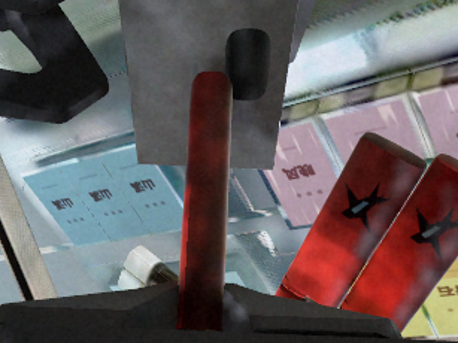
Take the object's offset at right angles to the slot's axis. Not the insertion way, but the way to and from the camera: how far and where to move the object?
6.0 mm closer to the camera
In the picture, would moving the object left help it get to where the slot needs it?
No
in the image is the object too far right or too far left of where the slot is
too far left
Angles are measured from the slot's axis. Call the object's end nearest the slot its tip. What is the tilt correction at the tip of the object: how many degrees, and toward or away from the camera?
9° away from the camera
